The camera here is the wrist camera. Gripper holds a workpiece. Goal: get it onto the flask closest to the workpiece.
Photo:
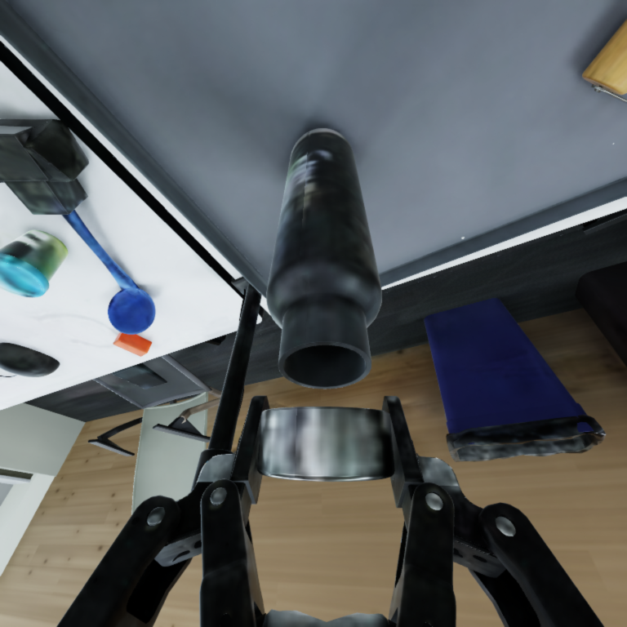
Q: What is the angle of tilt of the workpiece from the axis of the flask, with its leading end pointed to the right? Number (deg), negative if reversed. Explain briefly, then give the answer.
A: Leading end at (325, 413)
20 mm back along its center line: (325, 463)
If it were straight, that would be at (326, 462)
The difference has a component of 0.7 px to the left
At about 2.44 px/mm, that's 0.7 / 2.44 = 0.3 mm
Its tail end leans asin(0.3 / 20) = 1° that way, so its leading end points to the right
Final answer: 1
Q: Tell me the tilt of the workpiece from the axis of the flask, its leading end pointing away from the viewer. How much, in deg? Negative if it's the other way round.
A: -16
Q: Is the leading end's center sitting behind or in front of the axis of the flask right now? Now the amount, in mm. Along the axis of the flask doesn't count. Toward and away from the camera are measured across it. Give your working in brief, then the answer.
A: Leading end at (325, 413), flask at (324, 368)
Gap along the axis ≈ 24.5 mm
Pushed straight on, it lands at (324, 365)
Its miss has a component of 3.5 px toward the viewer
Scale that way ≈ 0.99 px/mm
Offset = 3.5 / 0.99 = 3.5 mm
Final answer: 3.5 mm in front
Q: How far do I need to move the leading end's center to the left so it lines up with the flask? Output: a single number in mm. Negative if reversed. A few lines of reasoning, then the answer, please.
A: Leading end at (325, 413), flask at (324, 368)
Gap along the axis ≈ 24.5 mm
Pushed straight on, it lands at (324, 365)
Its miss has a component of 0.2 px to the left
Scale that way ≈ 1.95 px/mm
Offset = 0.2 / 1.95 = 0.1 mm
Final answer: -0.1
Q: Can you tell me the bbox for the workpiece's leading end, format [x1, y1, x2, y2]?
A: [262, 406, 389, 417]
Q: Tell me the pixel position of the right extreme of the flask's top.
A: (372, 368)
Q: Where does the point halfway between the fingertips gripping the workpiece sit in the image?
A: (324, 401)
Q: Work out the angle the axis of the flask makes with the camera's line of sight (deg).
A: 61
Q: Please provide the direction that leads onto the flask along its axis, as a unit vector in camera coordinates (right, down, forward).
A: [0.01, -0.76, 0.65]
